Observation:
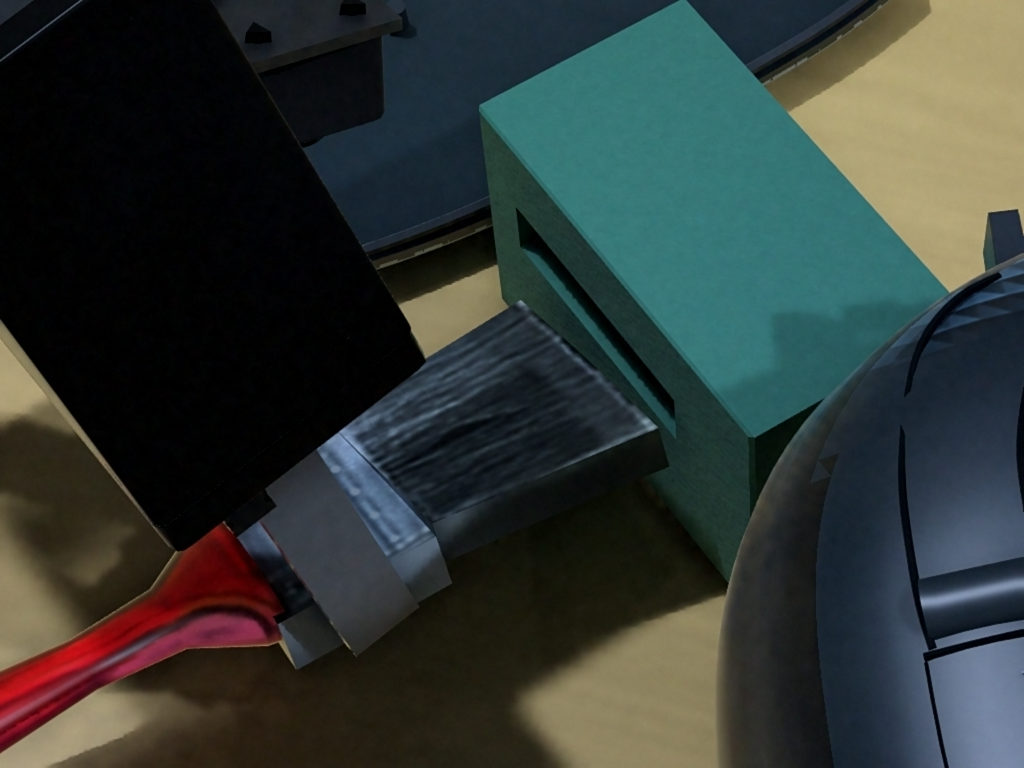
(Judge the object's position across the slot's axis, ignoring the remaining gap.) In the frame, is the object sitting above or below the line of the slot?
Below
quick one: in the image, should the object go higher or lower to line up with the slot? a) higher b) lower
a
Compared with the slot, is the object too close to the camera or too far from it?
Too far
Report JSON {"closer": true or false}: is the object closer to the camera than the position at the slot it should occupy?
{"closer": false}
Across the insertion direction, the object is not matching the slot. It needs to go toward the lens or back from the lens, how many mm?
Toward the lens, 3 mm.
